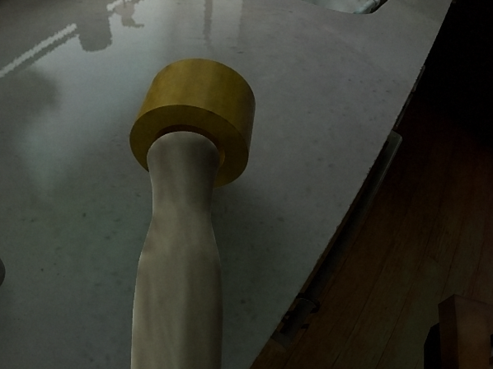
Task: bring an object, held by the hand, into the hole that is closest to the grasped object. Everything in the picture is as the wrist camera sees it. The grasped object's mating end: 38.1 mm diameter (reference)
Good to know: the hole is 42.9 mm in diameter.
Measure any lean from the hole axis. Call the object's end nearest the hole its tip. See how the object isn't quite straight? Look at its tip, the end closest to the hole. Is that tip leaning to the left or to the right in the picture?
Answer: Left
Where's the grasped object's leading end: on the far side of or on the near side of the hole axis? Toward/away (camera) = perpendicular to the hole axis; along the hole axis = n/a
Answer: Near side
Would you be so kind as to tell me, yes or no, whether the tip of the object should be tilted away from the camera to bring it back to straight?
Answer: Yes
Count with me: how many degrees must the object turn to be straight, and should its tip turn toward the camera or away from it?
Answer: 3 degrees, away from the camera.
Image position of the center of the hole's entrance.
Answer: (187, 152)
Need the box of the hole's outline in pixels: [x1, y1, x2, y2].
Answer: [151, 124, 224, 176]
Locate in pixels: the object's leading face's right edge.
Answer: (215, 155)
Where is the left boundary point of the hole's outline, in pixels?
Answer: (151, 142)
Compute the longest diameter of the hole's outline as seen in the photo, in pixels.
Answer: 75 px
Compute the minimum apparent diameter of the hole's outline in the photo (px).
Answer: 50 px
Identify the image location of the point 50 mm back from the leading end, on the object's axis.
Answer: (180, 233)
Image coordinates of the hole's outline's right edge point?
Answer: (223, 162)
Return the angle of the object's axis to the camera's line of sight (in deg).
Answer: 50°
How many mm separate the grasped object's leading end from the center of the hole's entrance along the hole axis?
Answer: 12.9 mm
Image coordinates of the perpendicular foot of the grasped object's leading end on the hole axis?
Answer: (183, 167)
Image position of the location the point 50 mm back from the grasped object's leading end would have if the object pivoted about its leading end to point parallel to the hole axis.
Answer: (162, 227)
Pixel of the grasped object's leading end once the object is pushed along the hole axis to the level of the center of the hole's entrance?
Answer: (188, 135)
